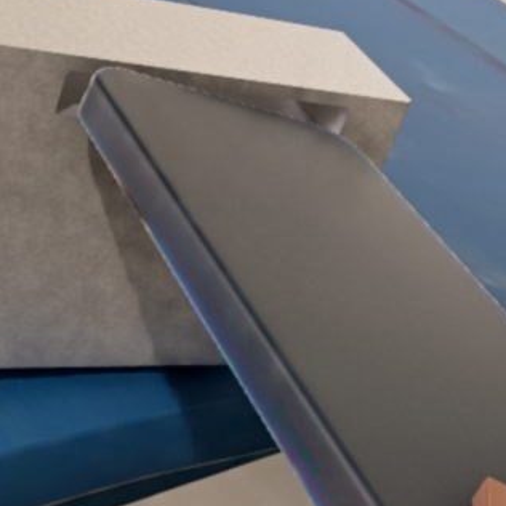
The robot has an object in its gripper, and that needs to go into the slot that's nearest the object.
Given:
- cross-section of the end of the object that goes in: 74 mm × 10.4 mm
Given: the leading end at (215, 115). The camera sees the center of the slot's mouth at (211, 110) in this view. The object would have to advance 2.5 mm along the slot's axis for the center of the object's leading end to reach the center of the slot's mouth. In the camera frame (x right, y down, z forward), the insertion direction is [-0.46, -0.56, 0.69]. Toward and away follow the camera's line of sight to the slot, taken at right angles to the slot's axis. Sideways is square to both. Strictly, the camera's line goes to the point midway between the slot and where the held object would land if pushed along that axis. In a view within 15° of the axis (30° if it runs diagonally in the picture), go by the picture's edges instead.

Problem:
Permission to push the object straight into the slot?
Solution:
Not yet. Twist the object 8.2° anticlockwise, as seen from its rear end. Then push it straight in.
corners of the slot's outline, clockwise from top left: (67, 69), (349, 107), (334, 145), (54, 114)
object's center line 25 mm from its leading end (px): (258, 171)
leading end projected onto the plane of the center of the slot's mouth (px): (211, 109)
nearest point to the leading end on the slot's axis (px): (215, 116)
